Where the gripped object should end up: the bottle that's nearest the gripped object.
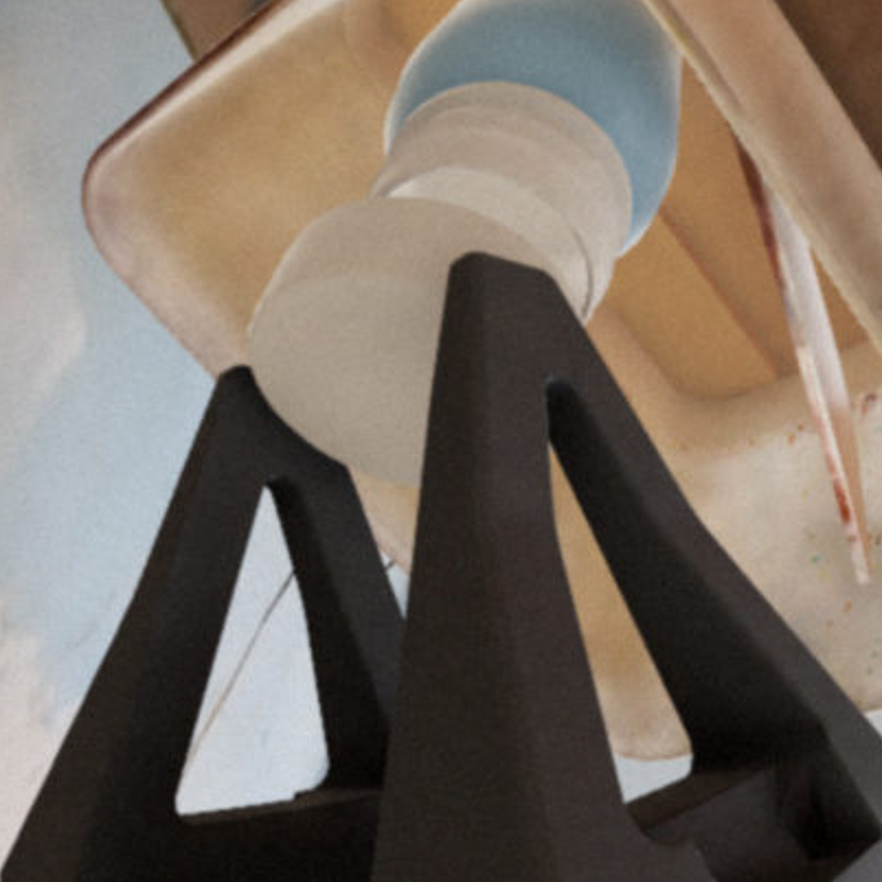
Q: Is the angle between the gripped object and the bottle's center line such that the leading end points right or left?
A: Left
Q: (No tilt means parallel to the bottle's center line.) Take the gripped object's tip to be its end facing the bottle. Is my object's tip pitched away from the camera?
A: No.
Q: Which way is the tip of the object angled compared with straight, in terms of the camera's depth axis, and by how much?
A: Toward the camera, 6°
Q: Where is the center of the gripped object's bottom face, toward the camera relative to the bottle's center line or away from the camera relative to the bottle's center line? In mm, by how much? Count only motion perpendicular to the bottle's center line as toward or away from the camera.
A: Away, 2.6 mm
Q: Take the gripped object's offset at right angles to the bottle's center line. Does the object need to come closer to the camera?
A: Yes.
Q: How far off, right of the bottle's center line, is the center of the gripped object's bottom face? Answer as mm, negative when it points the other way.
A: -2.7
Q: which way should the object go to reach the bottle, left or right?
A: right
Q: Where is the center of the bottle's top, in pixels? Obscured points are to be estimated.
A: (472, 273)
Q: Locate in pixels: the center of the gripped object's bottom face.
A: (430, 317)
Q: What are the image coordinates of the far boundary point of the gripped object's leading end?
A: (390, 401)
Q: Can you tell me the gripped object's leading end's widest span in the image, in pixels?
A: 310 px
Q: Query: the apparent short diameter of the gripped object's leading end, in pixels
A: 208 px
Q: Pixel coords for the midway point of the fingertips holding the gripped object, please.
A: (371, 325)
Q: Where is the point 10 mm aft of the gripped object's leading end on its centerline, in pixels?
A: (408, 373)
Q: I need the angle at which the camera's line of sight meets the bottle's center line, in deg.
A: 39°
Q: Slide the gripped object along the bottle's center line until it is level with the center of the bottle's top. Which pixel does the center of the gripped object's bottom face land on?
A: (449, 278)
